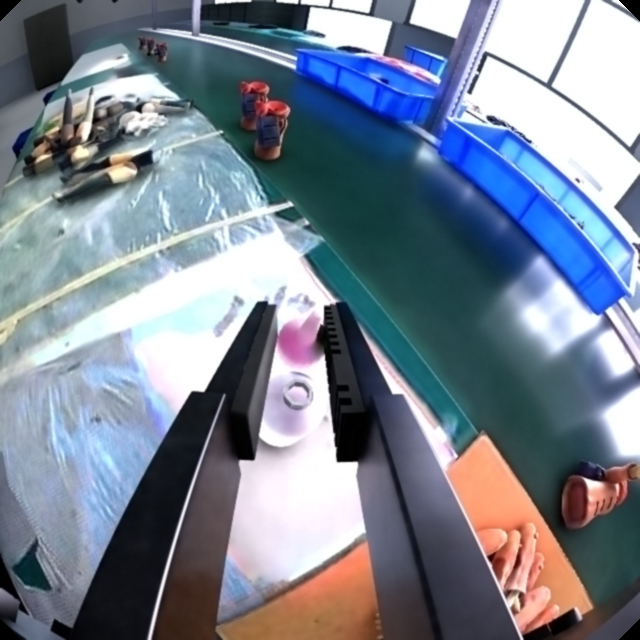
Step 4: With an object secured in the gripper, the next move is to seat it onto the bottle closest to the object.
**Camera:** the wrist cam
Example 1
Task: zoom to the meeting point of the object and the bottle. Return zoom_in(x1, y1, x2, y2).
zoom_in(190, 230, 420, 460)
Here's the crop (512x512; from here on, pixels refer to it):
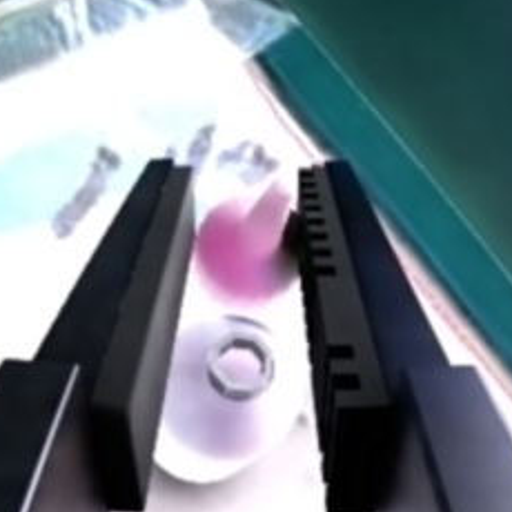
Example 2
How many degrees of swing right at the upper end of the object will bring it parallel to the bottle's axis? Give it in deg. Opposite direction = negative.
-4
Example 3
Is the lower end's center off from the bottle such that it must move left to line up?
no
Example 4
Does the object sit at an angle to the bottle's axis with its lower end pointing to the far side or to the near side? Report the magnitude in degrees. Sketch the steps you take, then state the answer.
If it were straight, the object would be seen about 27° from end-on
It's seen about 15° from end-on
Its upper end leans 27 - 15 = 12° to the near side, so its lower end points to the far side
So: far side, 12°
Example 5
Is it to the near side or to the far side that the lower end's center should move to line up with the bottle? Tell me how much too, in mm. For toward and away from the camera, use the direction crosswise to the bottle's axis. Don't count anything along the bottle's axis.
near side, 5.0 mm
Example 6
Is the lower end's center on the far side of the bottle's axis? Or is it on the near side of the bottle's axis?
far side
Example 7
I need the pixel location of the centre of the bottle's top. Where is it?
(241, 360)
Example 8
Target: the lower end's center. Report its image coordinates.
(243, 260)
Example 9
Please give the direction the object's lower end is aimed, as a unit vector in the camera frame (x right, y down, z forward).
[-0.18, 0.32, 0.93]
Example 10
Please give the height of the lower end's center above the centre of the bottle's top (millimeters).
32.7 mm
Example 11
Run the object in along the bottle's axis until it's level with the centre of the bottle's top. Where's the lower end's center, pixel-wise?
(227, 332)
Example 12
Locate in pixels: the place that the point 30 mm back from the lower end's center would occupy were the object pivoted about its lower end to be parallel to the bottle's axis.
(269, 149)
